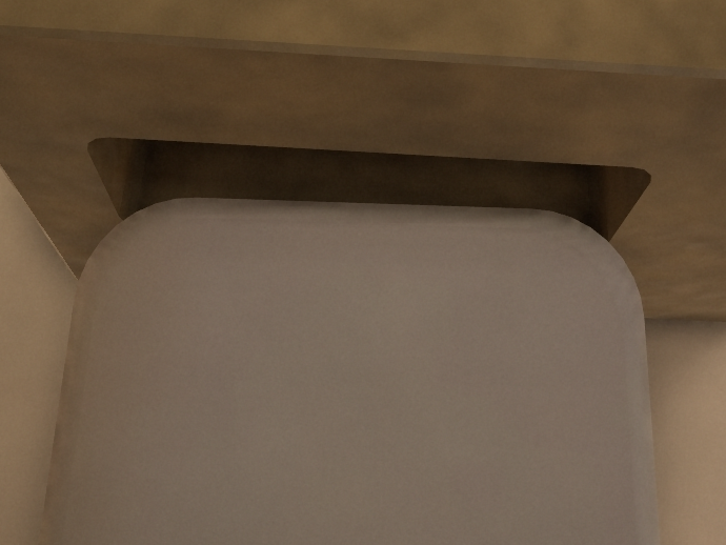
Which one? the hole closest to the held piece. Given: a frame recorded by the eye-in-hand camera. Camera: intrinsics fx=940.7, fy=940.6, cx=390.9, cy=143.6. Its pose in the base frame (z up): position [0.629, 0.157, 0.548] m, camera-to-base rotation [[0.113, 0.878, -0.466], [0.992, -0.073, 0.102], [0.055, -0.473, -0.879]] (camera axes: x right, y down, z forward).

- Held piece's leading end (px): (365, 223)
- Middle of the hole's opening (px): (369, 199)
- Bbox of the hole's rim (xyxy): [80, 135, 659, 251]
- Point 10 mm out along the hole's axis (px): (364, 285)
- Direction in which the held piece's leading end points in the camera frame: [0.03, -0.93, 0.36]
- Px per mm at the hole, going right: 9.0
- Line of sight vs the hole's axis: 65°
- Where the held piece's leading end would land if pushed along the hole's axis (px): (366, 197)
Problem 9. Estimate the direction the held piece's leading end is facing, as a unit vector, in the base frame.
[-0.98, 0.13, 0.13]
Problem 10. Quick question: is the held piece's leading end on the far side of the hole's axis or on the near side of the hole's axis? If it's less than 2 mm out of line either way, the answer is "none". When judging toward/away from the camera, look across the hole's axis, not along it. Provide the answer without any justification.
none
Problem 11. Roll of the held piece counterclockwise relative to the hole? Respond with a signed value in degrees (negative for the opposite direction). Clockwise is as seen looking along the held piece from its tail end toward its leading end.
1
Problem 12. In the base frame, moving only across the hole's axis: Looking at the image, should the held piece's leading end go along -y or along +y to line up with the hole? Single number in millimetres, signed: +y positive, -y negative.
0
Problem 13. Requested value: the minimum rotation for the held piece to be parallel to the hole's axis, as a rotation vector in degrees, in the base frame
[-1, -7, -1]
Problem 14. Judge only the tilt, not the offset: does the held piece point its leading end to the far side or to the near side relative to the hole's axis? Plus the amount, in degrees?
Near side, 8°
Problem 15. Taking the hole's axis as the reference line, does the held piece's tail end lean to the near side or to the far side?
Far side
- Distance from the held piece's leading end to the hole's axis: 1 mm
